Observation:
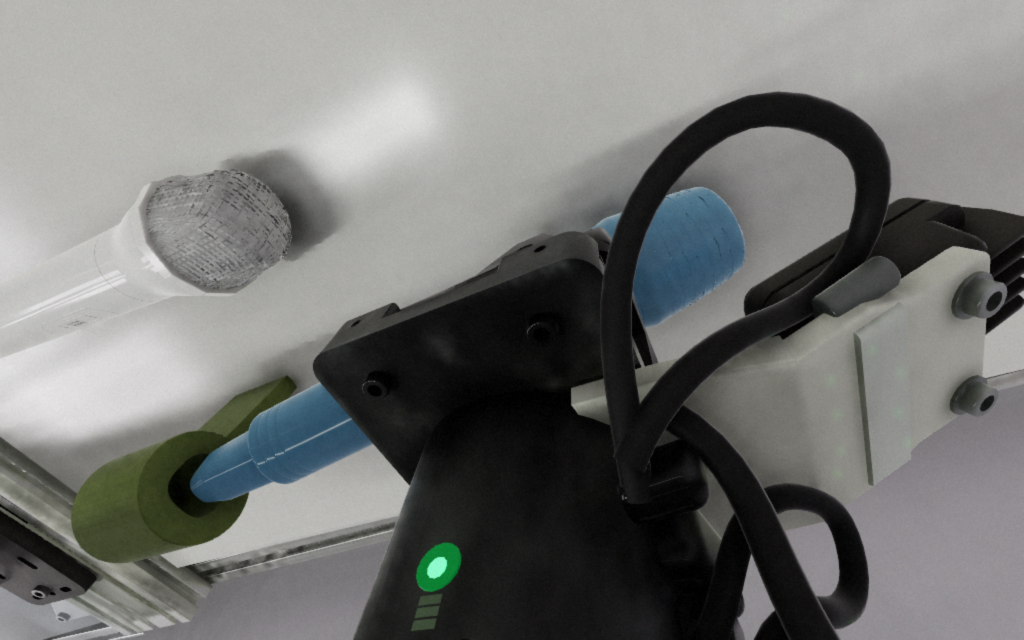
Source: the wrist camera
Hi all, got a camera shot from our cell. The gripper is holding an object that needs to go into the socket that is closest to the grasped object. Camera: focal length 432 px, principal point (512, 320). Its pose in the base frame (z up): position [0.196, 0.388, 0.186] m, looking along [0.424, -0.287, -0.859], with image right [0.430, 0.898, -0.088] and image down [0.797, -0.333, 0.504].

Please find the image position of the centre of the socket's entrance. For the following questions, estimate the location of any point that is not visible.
(201, 484)

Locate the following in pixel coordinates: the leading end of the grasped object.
(206, 482)

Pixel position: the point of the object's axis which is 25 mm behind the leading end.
(256, 458)

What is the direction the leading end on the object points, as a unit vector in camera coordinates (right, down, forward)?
[-0.89, 0.44, 0.08]

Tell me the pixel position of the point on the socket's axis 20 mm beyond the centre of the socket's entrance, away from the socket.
(234, 473)

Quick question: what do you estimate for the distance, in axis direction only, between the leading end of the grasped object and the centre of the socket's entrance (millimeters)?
3.5 mm

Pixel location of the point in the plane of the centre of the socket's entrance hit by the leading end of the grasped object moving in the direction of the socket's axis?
(201, 484)

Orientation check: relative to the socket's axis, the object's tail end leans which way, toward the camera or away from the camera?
away

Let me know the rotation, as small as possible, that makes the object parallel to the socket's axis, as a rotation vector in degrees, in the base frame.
[13, 0, 0]

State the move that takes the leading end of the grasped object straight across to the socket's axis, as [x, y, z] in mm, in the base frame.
[0.1, 0.0, 0.1]

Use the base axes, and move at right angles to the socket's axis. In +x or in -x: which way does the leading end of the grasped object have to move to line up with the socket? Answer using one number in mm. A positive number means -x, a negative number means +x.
-0.1

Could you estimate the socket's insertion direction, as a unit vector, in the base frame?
[0.00, -1.00, 0.00]

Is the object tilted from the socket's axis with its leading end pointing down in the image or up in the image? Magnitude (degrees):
down, 8°

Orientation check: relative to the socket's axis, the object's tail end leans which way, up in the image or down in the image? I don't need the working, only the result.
up

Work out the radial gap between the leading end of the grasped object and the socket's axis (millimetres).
0.1 mm
